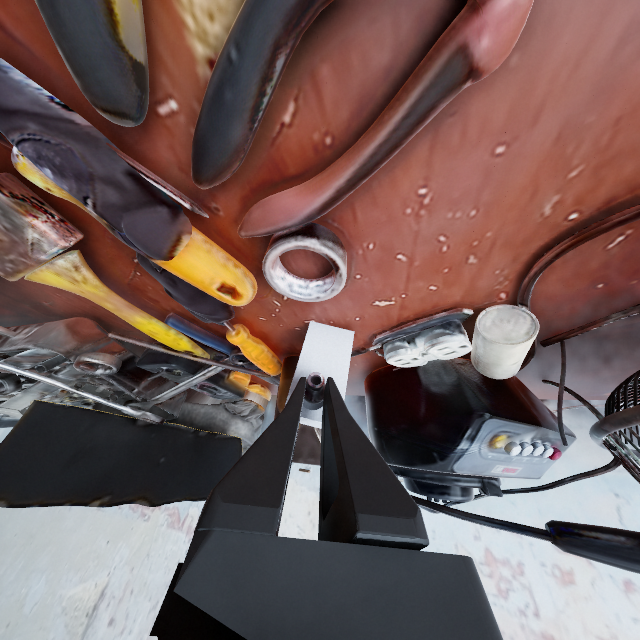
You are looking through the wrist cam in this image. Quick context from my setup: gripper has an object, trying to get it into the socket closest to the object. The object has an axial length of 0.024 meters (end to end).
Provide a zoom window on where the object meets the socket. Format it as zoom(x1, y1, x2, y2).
zoom(250, 350, 350, 450)
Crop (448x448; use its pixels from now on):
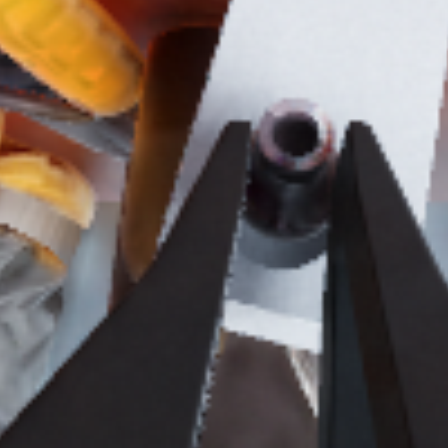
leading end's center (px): (286, 190)
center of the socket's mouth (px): (280, 207)
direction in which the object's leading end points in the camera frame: [-0.10, 0.58, 0.81]
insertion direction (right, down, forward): [-0.10, 0.55, 0.83]
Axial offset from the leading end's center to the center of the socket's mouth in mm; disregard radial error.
Unclear from nearly end-on: probably 0 to 7 mm. A side view would settle it.
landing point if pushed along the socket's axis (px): (284, 196)
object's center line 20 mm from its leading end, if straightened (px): (297, 151)
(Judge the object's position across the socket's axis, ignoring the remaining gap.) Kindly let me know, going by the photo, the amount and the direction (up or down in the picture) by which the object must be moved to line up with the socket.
Down, 1.7 mm
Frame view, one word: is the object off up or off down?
up
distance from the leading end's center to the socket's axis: 1.8 mm
